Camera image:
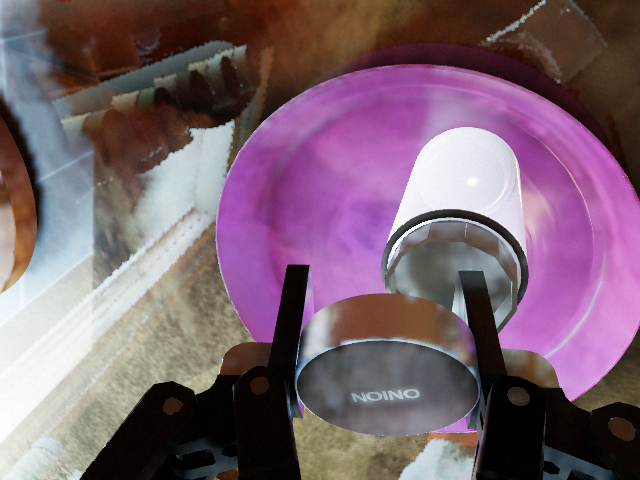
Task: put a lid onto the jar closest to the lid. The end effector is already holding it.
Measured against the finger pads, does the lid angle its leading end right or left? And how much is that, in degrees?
0°

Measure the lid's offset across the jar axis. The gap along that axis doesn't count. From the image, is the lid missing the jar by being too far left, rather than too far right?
Yes

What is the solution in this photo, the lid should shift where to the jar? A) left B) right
B

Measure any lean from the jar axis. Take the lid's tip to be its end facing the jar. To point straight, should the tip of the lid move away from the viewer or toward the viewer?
away

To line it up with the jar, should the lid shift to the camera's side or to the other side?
the camera's side

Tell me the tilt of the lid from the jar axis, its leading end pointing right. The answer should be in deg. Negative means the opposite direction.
-11

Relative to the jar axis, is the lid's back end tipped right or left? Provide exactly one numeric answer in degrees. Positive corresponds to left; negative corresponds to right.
-11

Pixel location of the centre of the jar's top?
(448, 294)

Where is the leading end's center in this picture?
(385, 349)

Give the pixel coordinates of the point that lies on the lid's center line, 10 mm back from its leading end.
(385, 384)

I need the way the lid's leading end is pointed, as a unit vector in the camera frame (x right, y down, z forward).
[0.09, -0.69, 0.72]

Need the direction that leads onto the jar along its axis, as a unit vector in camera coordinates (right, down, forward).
[0.27, -0.48, 0.83]

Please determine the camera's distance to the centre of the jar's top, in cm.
15.9 cm

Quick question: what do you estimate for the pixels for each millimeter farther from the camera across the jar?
2.9

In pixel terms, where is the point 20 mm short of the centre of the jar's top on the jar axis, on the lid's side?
(442, 338)

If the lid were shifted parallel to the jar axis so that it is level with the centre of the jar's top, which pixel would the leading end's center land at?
(401, 289)

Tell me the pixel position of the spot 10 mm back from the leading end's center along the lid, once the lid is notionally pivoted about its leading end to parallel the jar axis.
(378, 376)

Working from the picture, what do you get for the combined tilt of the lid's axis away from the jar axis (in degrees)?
18°
